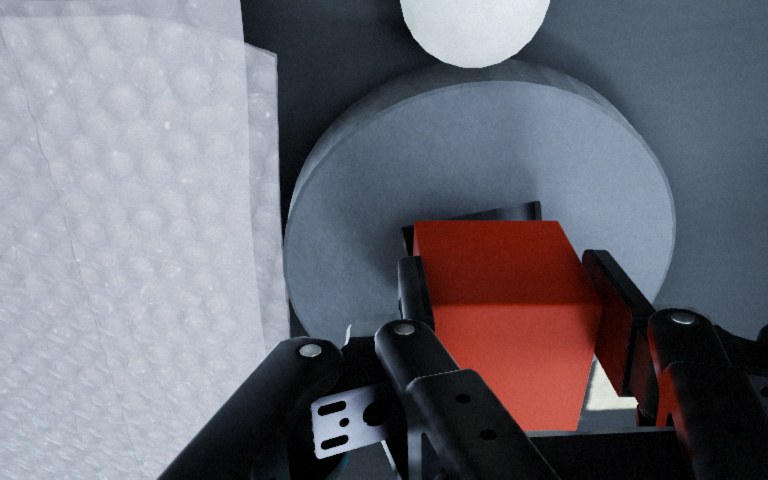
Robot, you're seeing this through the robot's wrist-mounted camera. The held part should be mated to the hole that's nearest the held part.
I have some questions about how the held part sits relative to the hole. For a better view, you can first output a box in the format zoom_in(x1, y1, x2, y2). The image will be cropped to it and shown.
zoom_in(310, 140, 630, 460)
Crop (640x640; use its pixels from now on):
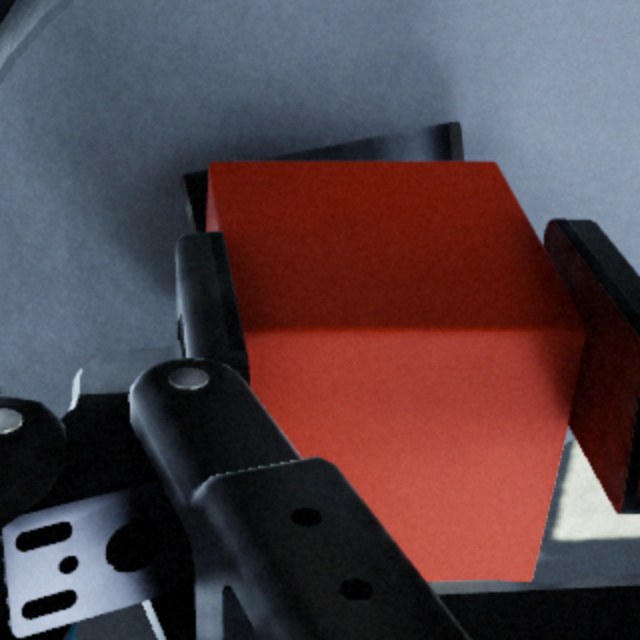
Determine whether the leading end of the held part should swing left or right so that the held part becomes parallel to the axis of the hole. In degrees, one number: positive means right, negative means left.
1.1
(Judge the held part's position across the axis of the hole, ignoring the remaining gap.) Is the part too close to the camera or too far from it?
Too close
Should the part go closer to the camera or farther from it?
Farther
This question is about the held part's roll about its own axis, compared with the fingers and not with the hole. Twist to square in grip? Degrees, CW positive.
-2.4°
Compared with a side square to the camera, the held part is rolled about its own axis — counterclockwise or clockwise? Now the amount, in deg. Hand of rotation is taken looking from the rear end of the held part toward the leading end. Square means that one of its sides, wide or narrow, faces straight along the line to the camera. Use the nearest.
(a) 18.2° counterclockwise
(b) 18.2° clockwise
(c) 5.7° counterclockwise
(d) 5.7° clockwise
b
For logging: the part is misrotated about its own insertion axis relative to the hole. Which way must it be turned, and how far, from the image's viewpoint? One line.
counterclockwise 13.1 degrees
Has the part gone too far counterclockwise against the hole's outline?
No
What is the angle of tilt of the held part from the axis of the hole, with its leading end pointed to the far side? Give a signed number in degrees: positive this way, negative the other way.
3.7
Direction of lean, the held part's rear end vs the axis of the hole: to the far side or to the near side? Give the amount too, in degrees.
3.7° to the near side
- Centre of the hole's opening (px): (336, 259)
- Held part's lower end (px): (340, 279)
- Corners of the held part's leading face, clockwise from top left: (208, 158), (497, 158), (457, 387), (198, 389)
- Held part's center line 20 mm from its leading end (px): (362, 356)
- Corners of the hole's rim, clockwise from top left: (177, 175), (460, 120), (479, 336), (227, 381)
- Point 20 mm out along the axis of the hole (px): (355, 336)
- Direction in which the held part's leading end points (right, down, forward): [-0.03, -0.50, 0.86]
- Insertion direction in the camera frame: [-0.03, -0.56, 0.83]
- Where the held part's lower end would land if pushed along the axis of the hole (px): (329, 236)
